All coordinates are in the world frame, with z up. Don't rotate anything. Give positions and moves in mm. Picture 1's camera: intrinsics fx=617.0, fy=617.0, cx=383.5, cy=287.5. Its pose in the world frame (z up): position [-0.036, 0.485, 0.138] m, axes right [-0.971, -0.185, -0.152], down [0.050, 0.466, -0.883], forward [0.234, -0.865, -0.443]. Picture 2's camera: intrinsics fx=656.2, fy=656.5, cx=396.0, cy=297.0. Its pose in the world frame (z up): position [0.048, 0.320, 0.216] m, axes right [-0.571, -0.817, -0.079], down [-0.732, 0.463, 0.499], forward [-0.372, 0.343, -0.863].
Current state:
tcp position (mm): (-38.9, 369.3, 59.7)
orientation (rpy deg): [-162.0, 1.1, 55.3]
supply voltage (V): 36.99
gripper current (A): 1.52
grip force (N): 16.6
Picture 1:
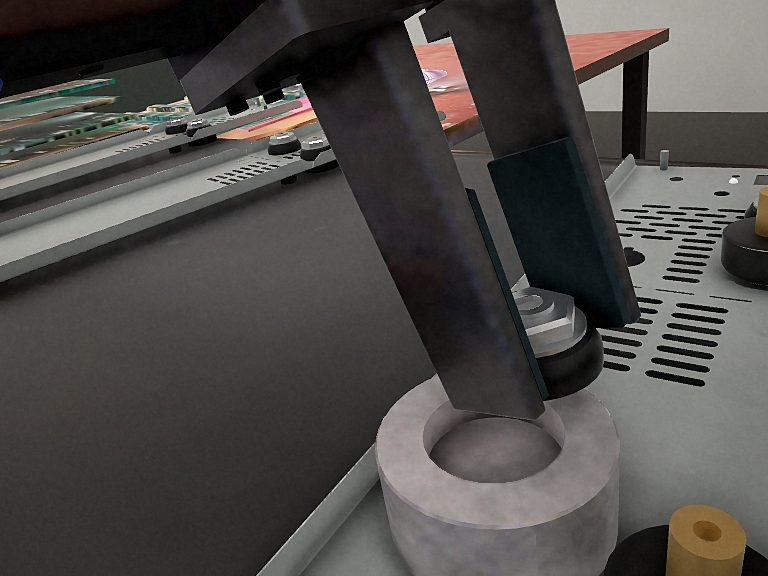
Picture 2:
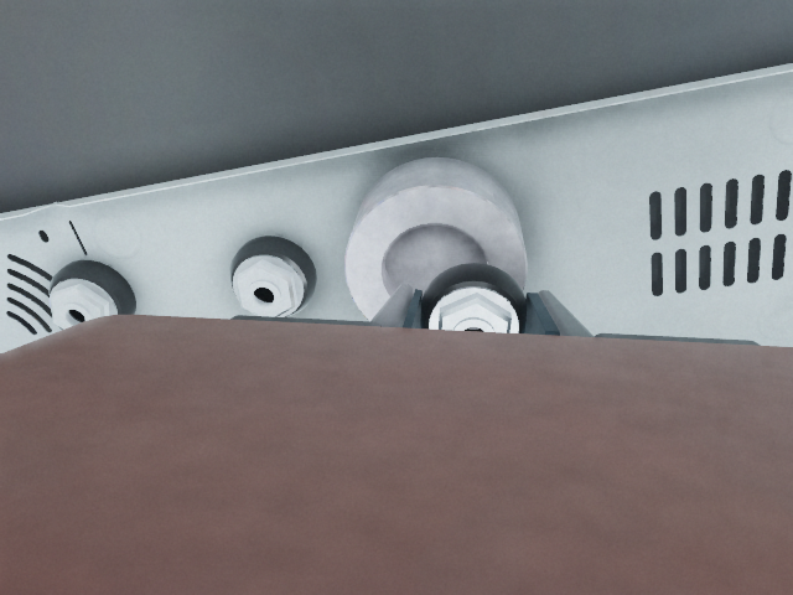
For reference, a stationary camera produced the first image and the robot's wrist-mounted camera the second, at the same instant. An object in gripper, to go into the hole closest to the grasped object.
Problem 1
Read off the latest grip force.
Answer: 16.6 N
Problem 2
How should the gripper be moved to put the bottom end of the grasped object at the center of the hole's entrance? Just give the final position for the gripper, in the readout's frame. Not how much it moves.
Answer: (-28.9, 376.2, 45.4)
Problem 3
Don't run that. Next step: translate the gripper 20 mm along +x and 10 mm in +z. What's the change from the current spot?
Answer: (20.0, 0.0, 10.0)
